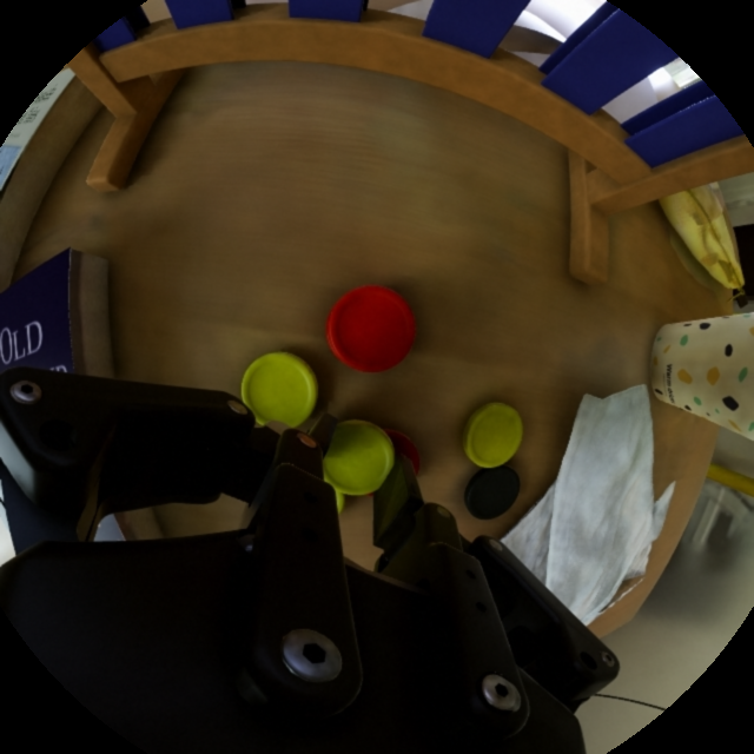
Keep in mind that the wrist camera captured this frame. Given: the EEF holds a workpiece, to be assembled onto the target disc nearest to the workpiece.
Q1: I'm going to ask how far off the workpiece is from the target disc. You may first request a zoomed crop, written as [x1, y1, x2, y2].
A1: [250, 380, 460, 590]
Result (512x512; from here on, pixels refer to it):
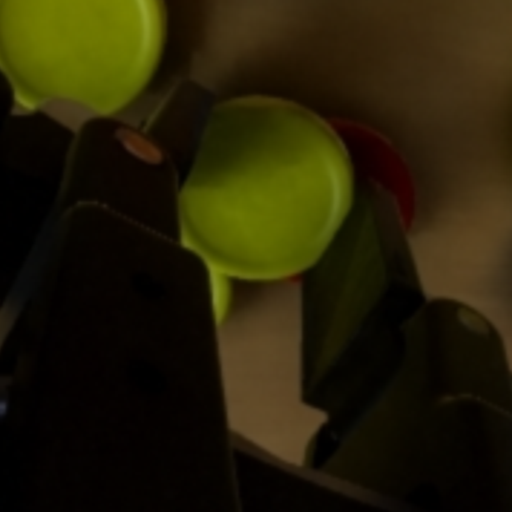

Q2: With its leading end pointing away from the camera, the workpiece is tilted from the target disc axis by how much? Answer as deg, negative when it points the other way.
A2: 2

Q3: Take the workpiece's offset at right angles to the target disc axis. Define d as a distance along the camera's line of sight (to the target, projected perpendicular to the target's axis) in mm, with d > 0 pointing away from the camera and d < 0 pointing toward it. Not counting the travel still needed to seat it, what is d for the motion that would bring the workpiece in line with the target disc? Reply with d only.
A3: 10.2

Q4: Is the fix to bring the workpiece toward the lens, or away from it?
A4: Away from the lens, 10.2 mm.

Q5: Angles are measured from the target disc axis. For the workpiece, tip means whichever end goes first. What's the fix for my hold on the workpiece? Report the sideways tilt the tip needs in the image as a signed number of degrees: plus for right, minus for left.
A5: -6°
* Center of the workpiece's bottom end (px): (259, 184)
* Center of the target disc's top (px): (330, 211)
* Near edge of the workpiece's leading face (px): (230, 98)
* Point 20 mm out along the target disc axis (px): (353, 264)
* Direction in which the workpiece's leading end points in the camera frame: [-0.04, -0.13, 0.99]
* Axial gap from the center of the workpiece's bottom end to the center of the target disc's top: 0.0025 m
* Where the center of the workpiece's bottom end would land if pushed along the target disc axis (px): (258, 179)
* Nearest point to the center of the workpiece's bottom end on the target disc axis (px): (332, 217)
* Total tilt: 6°
